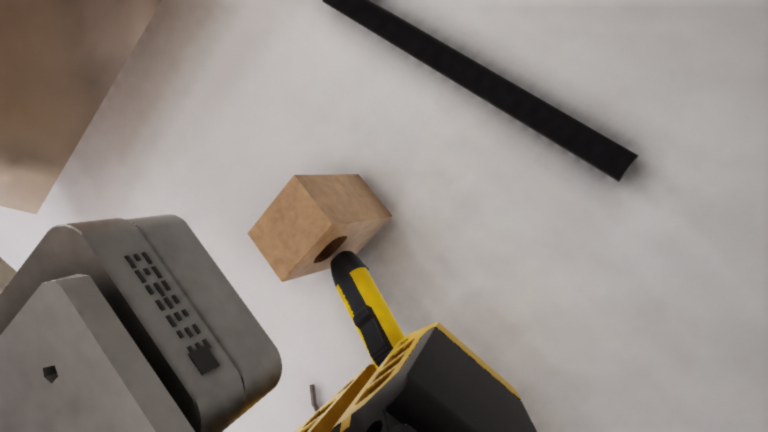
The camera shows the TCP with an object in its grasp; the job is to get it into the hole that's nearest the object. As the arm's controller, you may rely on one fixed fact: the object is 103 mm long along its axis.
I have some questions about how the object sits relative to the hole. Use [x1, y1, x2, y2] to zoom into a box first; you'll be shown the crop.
[300, 200, 460, 360]
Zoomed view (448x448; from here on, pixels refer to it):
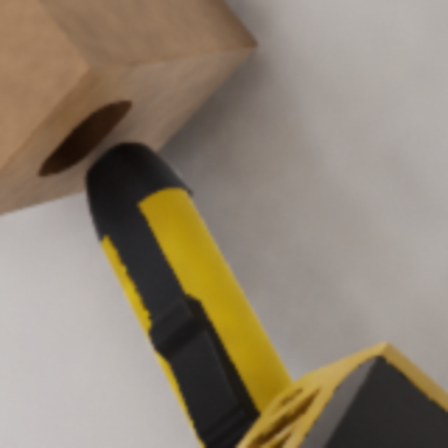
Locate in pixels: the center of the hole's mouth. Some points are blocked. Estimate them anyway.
(85, 138)
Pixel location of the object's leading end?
(114, 159)
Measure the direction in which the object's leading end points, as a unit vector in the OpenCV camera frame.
[-0.46, -0.76, 0.46]
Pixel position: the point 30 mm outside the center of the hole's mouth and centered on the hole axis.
(218, 315)
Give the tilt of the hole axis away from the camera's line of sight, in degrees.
73.3°
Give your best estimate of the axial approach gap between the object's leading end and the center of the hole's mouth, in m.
0.0022 m
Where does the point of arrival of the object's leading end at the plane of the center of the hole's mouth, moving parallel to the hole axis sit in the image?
(106, 147)
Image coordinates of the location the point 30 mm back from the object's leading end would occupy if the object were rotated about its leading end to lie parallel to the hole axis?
(243, 329)
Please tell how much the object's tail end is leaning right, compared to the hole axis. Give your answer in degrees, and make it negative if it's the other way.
-8.4
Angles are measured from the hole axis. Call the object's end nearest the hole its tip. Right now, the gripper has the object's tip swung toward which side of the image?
Right
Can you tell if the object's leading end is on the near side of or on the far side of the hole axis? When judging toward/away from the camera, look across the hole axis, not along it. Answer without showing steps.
far side
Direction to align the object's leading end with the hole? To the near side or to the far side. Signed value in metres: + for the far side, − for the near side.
-0.0098
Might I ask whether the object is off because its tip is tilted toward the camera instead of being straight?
No
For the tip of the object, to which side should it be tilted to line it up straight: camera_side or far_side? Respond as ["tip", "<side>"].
["tip", "camera_side"]
